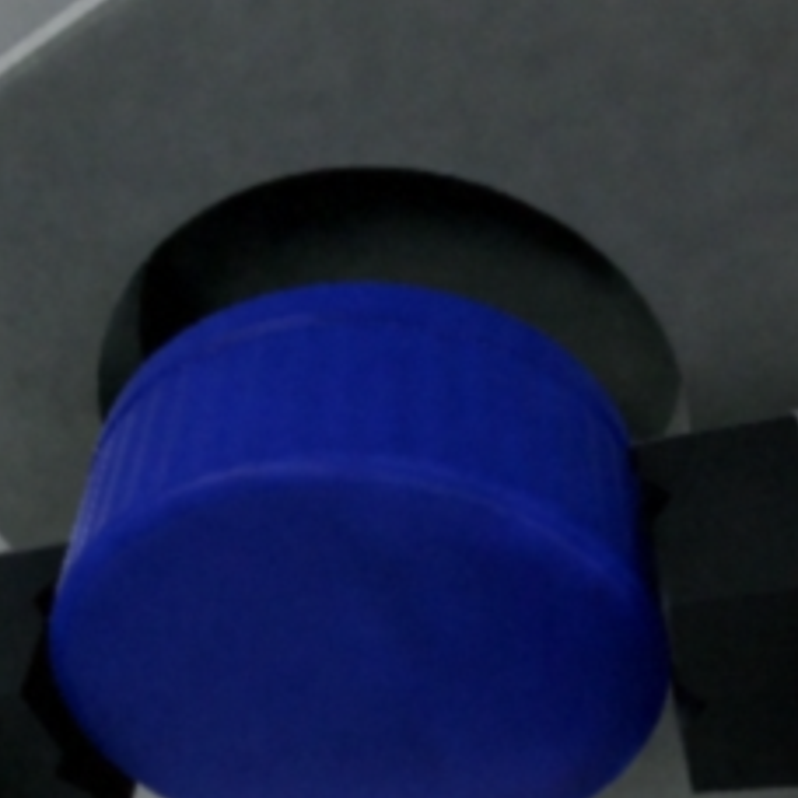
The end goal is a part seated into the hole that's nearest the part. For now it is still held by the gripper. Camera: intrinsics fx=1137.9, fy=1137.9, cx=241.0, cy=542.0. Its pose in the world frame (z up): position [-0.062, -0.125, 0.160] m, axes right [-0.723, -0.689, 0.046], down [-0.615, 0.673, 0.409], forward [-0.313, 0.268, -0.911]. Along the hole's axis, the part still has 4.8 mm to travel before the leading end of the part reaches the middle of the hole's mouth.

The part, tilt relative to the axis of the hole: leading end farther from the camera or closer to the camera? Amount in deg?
1° closer
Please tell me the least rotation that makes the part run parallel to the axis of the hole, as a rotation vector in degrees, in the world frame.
[-3, 6, -3]
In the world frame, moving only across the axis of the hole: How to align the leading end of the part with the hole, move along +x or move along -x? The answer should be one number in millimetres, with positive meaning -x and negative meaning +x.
-2
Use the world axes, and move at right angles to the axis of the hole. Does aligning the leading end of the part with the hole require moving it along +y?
no
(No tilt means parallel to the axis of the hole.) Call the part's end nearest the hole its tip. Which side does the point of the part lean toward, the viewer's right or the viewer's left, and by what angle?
The viewer's left, 7°
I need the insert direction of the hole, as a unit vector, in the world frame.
[0.00, -0.41, -0.91]
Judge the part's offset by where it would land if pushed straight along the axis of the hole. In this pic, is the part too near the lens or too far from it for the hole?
Too far
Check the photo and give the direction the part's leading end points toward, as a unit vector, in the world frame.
[0.11, -0.36, -0.93]
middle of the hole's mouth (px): (375, 447)
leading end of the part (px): (359, 514)
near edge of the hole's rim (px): (448, 173)
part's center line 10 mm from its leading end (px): (351, 610)
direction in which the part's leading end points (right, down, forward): [0.13, -0.69, 0.72]
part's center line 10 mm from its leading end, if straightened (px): (335, 605)
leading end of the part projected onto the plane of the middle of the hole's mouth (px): (369, 475)
